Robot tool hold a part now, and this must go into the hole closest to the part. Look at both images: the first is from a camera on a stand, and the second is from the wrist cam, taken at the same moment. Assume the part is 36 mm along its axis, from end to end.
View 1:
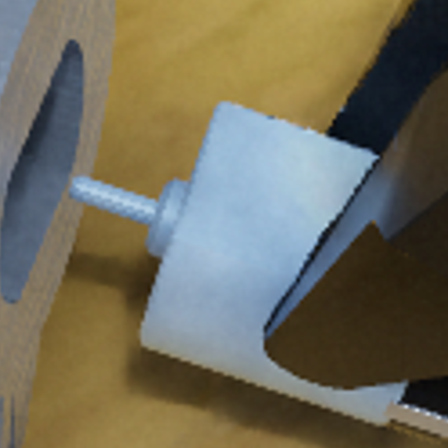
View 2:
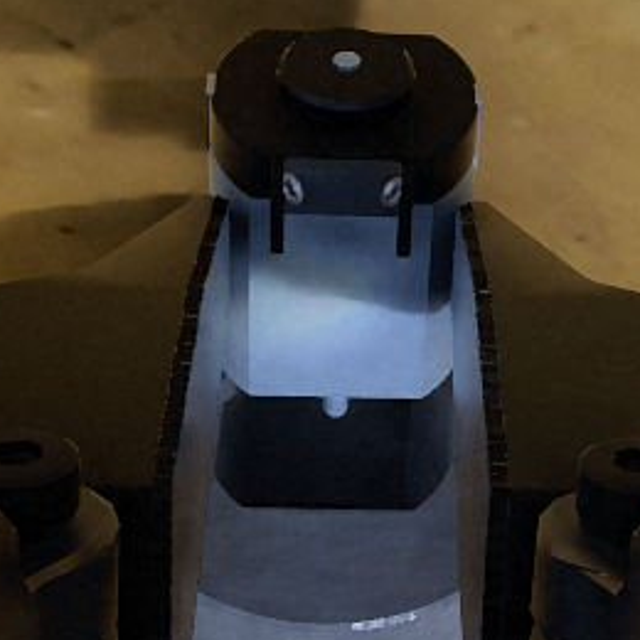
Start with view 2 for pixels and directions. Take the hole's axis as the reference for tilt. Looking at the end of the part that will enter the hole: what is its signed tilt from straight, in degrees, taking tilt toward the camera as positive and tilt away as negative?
8°
